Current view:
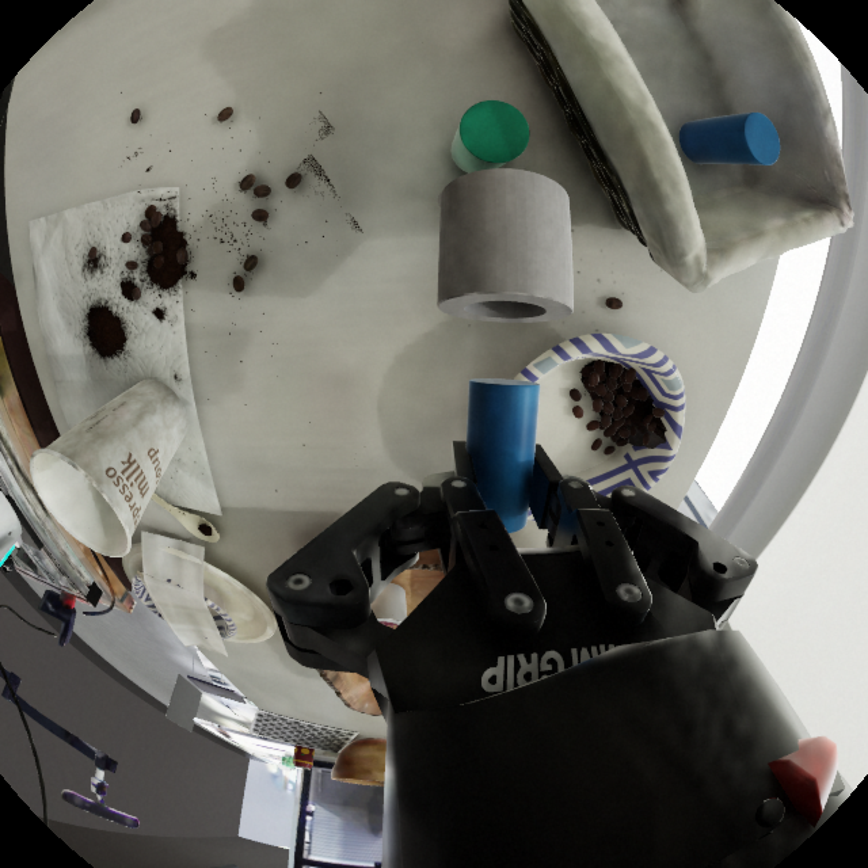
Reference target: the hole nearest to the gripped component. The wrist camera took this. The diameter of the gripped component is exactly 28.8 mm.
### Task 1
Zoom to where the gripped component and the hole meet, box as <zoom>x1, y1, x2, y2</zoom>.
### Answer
<zoom>260, 210, 650, 600</zoom>
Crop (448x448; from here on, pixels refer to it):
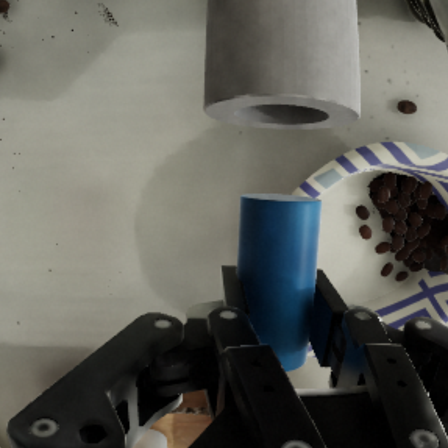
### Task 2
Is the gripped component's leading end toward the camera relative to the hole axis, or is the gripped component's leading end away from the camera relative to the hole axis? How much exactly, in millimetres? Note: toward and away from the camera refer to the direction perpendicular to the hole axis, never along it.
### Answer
Can't tell exactly from this view: somewhere between 2 mm toward and 10 mm away. I'd look again from closer, or from another side.
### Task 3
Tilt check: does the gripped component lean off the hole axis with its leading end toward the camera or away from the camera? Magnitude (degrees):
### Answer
6 degrees toward
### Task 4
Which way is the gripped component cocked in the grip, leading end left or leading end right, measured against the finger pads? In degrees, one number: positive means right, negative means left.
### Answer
-1
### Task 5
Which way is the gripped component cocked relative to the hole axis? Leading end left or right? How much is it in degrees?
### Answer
1 degree right
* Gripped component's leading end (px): x=281, y=197
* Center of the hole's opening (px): x=281, y=115
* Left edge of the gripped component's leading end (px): x=240, y=194
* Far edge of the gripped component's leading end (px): x=281, y=194
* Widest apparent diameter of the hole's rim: 94 px
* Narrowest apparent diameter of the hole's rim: 20 px
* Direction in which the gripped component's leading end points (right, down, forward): [0.03, -0.97, -0.23]
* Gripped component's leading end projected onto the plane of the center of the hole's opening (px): x=283, y=117
